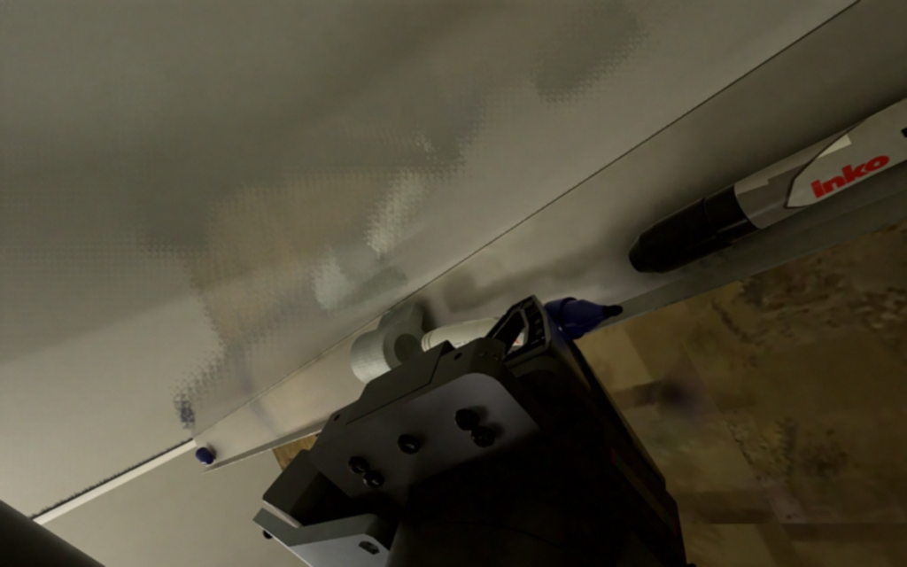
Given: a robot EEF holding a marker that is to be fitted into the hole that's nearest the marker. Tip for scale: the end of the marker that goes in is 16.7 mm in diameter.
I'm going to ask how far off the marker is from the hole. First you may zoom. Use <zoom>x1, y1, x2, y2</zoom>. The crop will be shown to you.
<zoom>360, 250, 510, 400</zoom>
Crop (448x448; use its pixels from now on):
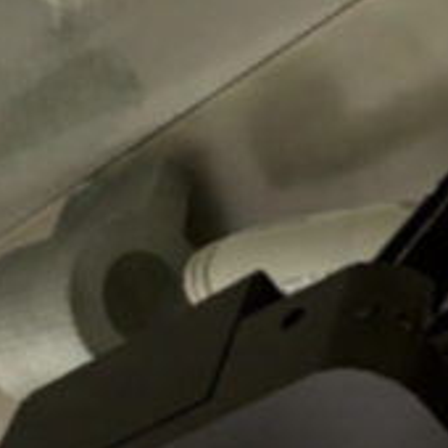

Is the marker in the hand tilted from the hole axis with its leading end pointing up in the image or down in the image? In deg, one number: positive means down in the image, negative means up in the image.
-2.1

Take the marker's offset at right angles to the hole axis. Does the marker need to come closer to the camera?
Yes.

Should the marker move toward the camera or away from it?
toward

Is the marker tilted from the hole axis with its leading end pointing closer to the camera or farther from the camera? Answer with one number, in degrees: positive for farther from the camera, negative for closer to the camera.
4.4

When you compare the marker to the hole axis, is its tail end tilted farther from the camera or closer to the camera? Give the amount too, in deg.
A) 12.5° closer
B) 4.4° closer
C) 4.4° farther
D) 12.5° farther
B
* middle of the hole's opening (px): (142, 297)
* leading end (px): (212, 281)
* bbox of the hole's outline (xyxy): [102, 250, 181, 345]
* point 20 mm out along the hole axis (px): (203, 281)
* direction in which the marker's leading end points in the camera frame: [-0.59, 0.20, 0.78]
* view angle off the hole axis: 35.6°

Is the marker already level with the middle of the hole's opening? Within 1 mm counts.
no
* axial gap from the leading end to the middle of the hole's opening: 16.4 mm
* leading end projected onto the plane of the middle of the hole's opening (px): (162, 294)
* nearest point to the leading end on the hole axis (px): (191, 284)
